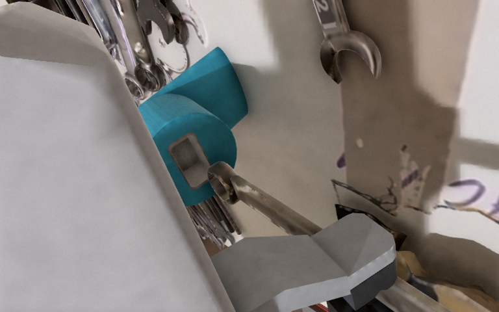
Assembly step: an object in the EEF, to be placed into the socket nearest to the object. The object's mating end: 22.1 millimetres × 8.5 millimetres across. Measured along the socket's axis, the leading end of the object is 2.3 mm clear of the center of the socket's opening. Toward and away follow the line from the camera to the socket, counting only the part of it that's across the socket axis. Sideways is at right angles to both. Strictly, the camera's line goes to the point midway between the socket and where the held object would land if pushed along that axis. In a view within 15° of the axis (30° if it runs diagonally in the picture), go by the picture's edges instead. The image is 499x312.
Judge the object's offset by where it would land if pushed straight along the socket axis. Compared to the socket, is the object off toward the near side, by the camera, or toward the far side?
Toward the far side, 13.8 mm.

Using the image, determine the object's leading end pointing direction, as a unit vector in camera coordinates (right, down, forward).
[-0.58, -0.28, 0.77]

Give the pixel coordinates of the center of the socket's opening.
[192, 162]

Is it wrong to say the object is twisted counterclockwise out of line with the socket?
Yes

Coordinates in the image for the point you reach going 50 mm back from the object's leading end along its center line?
[275, 215]

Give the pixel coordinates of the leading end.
[214, 176]

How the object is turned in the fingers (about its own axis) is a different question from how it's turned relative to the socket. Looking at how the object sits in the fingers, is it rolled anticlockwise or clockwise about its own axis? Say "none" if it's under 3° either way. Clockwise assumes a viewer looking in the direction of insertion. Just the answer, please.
none

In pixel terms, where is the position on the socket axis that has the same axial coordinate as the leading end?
[194, 163]

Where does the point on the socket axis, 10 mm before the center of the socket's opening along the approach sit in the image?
[200, 170]

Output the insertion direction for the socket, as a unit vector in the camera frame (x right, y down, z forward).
[-0.50, -0.37, 0.78]

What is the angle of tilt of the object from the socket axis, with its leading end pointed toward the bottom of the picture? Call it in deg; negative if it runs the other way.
+7

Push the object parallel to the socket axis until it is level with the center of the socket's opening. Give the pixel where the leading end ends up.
[212, 174]

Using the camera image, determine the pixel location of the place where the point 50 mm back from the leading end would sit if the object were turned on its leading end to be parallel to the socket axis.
[266, 226]

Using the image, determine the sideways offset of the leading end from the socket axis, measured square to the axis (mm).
14.0 mm
